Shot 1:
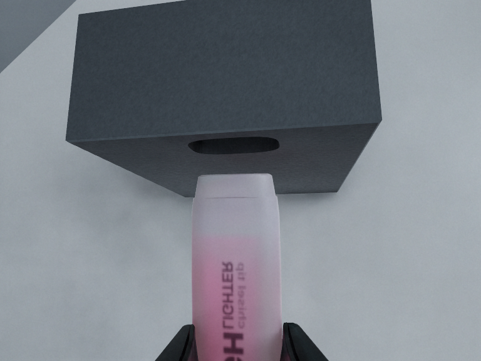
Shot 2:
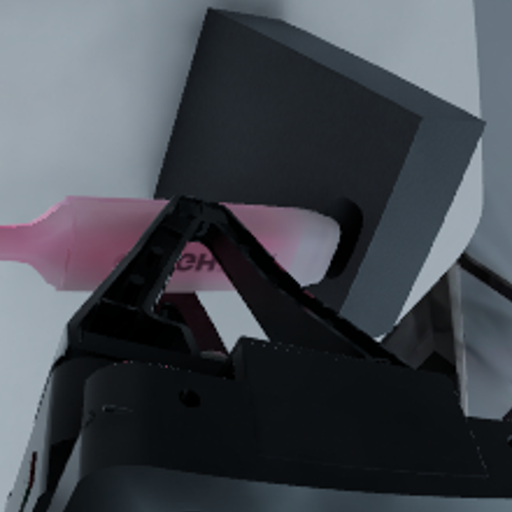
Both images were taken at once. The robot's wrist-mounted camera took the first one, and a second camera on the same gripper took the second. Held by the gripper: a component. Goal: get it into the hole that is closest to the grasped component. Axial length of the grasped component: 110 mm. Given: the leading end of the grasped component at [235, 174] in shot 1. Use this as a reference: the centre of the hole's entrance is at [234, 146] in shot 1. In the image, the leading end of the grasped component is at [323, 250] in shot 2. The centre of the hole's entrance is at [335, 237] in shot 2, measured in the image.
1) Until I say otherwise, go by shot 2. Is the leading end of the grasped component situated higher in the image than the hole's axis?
no
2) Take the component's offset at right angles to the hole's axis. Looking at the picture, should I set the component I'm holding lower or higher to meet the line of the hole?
higher
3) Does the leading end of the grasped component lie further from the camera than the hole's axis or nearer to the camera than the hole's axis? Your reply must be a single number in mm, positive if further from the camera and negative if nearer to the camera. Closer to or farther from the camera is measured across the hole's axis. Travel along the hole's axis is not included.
-2.1
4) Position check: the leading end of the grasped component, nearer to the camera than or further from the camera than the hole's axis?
nearer
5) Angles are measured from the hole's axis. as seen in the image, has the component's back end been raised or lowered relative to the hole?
it's been raised.
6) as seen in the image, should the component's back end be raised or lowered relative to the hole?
it should be lowered.
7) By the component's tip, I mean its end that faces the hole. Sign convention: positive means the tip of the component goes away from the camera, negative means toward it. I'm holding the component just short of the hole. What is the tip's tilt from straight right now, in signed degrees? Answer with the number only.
-8
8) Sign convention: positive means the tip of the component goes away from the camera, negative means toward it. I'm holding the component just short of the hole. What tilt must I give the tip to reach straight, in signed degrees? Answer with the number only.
8
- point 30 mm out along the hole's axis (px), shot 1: [234, 251]
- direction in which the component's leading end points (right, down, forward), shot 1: [-0.02, -1.00, 0.01]
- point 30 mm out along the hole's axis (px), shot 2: [267, 249]
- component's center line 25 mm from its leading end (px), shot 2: [254, 249]
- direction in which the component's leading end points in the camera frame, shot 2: [0.84, 0.07, 0.53]
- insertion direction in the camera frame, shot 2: [0.75, -0.04, 0.66]
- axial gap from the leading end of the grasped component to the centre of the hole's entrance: 9.2 mm
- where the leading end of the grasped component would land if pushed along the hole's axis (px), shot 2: [342, 246]
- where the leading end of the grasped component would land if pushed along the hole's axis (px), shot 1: [235, 142]
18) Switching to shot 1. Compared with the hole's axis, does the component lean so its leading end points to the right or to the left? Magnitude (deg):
1 deg left
